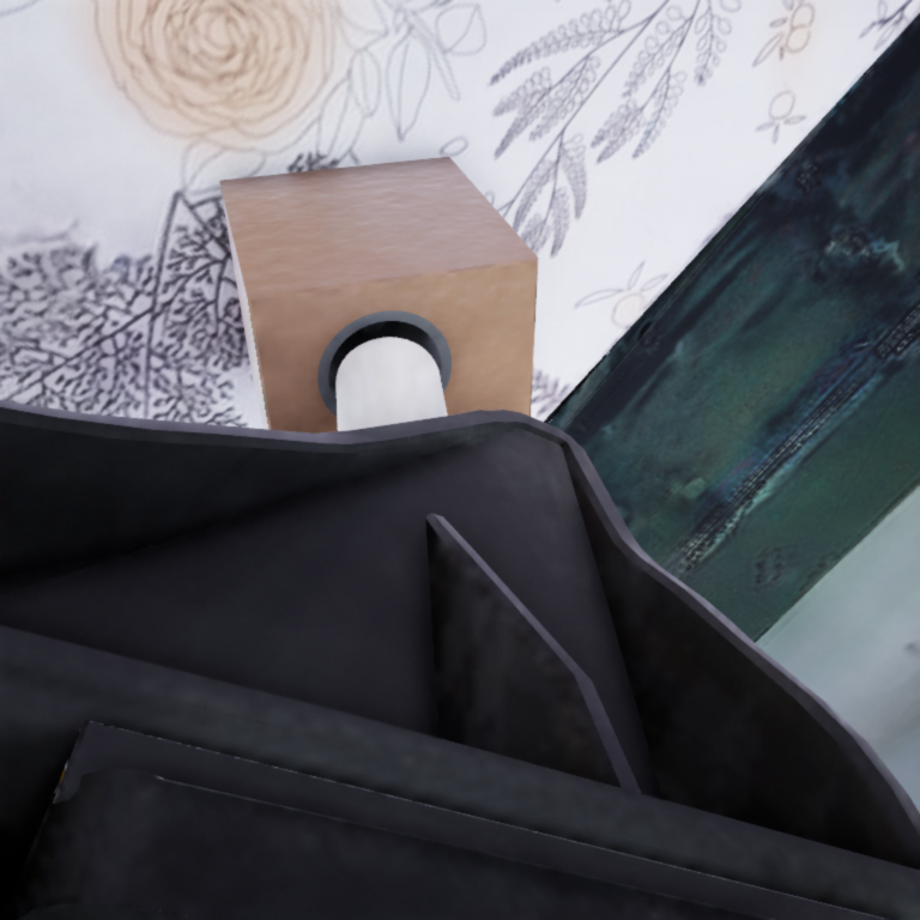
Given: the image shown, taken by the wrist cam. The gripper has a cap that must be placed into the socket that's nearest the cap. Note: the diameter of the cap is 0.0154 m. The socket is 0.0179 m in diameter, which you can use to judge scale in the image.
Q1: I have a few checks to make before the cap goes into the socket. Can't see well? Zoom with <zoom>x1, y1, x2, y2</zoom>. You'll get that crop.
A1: <zoom>250, 260, 470, 480</zoom>
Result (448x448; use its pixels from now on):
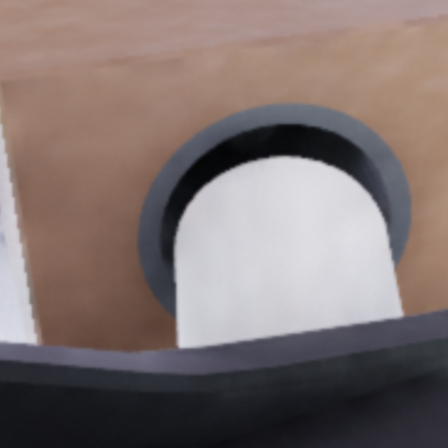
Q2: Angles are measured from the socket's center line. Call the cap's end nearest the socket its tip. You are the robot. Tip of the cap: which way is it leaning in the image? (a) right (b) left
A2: a
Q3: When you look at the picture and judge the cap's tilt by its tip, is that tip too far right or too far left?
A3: The tip is too far right.
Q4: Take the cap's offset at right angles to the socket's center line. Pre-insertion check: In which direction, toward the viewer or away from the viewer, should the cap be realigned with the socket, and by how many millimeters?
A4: Away from the viewer, 2 mm
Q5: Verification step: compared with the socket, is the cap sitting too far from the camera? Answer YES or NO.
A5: NO
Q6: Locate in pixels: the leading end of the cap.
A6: x=281, y=241
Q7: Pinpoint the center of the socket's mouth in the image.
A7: x=277, y=229
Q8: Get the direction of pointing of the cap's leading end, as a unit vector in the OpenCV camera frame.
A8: [-0.13, -0.64, 0.76]
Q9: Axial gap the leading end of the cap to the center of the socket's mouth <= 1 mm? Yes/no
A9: no
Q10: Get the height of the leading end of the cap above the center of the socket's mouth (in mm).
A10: 5
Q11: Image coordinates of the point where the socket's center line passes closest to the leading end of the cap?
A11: x=293, y=265
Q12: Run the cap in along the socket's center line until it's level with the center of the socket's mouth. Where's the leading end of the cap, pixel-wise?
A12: x=265, y=206
